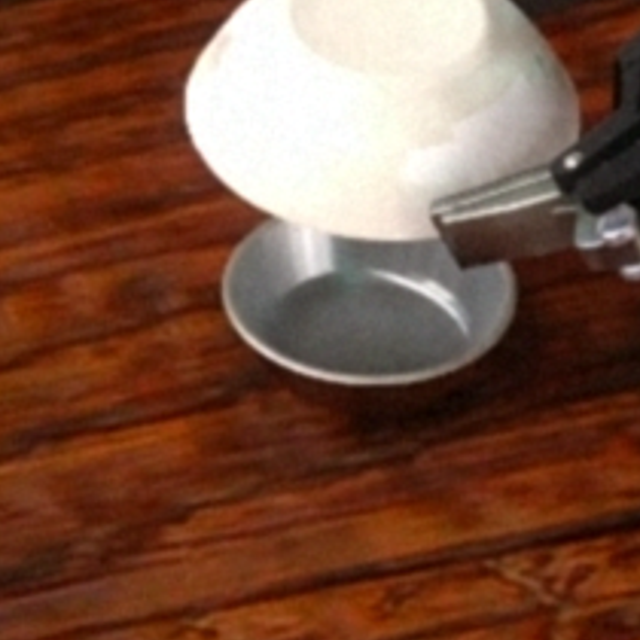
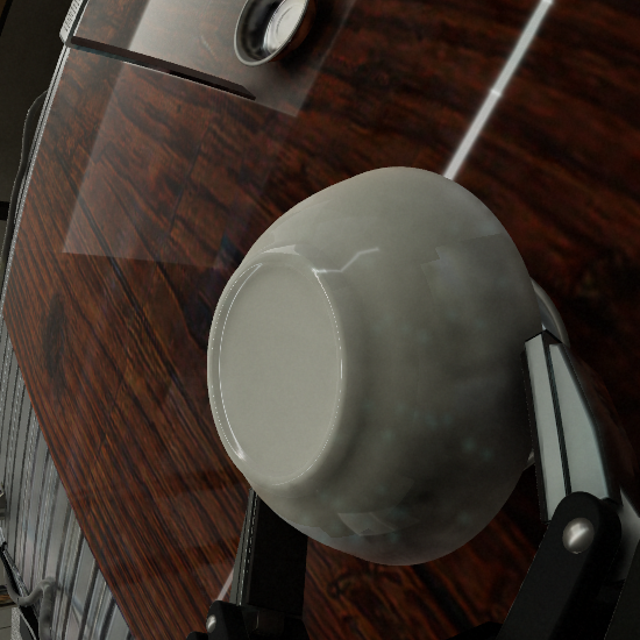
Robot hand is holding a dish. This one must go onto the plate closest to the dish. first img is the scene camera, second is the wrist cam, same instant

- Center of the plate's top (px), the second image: (463, 371)
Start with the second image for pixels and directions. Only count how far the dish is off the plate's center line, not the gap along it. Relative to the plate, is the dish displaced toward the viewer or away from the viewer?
Toward the viewer
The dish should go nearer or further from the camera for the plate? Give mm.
Further, 5 mm.
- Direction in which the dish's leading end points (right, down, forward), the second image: [0.72, -0.06, 0.69]
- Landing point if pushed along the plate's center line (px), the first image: (377, 274)
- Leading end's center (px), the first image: (382, 112)
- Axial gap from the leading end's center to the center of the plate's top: 53 mm
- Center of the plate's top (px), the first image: (370, 286)
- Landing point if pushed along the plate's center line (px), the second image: (478, 368)
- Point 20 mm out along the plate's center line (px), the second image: (428, 371)
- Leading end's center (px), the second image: (369, 367)
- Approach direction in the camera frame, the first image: [-0.03, 0.75, 0.66]
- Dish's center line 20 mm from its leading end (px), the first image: (384, 51)
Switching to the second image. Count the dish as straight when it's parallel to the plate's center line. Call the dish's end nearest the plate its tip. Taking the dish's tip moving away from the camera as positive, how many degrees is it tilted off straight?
-2°
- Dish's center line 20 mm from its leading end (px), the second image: (309, 368)
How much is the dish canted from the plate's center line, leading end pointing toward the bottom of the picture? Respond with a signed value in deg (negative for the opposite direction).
-1
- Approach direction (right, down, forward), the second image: [0.69, -0.05, 0.73]
